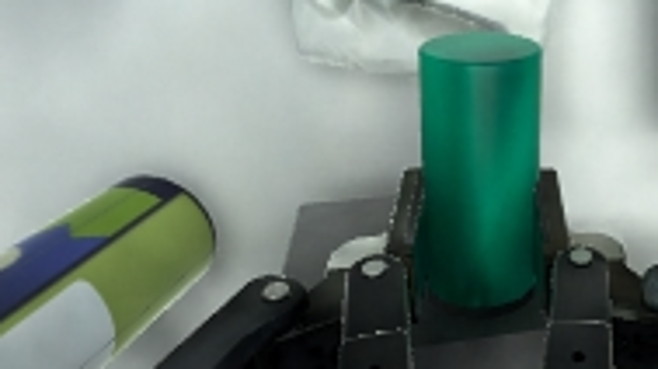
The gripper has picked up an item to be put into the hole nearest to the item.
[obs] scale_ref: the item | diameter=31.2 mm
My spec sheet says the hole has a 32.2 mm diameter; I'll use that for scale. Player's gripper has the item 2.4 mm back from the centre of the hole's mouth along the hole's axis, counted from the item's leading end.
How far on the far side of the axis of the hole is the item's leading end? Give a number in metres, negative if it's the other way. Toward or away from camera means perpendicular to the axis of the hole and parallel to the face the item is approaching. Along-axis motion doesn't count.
0.0001
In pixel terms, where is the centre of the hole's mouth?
(481, 281)
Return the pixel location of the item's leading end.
(482, 274)
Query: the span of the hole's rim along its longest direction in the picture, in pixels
115
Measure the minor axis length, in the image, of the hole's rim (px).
68
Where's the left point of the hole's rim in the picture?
(423, 284)
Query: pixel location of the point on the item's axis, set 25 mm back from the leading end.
(481, 193)
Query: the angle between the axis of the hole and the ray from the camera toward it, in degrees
55
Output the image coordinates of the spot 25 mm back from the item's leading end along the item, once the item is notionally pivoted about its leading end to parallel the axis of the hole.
(481, 194)
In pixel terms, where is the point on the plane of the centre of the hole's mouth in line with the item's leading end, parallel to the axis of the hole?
(482, 281)
